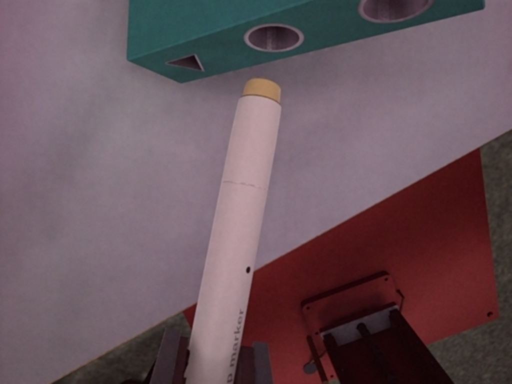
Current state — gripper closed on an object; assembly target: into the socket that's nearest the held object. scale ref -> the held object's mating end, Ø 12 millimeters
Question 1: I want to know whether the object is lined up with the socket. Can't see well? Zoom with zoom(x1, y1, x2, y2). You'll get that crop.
zoom(130, 0, 440, 310)
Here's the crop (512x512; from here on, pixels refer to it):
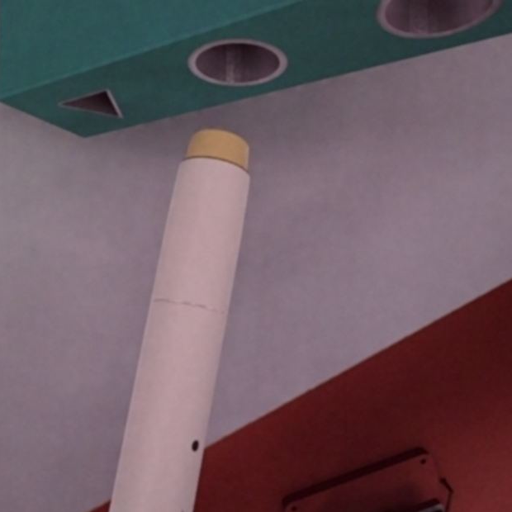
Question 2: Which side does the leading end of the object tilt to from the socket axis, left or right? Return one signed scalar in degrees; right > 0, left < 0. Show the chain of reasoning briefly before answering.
Leading end at (220, 141)
50 mm back along its center line: (162, 451)
If it were straight, that would be at (213, 453)
The difference has a component of 49.9 px left
At about 6.5 px/mm, that's 49.9 / 6.5 = 7.7 mm
Its back end leans asin(7.7 / 50) = 9° that way, so its leading end points right
Final answer: 9
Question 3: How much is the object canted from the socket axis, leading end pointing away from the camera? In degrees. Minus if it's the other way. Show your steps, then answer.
If it were straight, the object would be seen about 70° from end-on
It's seen about 67° from end-on
Its back end leans 70 - 67 = 3° towards the camera, so its leading end points away from the camera
Final answer: 3
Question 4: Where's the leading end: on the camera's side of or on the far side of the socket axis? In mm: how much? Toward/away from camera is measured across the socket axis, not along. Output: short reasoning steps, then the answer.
Leading end at (220, 141), socket at (237, 64)
Gap along the axis ≈ 11.4 mm
Pushed straight in, it lands at (221, 72)
Its miss has a component of 8.9 px away from the camera
Scale that way ≈ 2.89 px/mm
Offset = 8.9 / 2.89 = 3.1 mm
Final answer: Far side, 3.1 mm
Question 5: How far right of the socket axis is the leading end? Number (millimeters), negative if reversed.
-2.4
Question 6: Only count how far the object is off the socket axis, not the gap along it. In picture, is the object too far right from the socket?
No
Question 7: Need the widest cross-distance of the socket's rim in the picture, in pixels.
85 px
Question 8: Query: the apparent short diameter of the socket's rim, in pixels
40 px
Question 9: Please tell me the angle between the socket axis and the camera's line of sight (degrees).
64 degrees
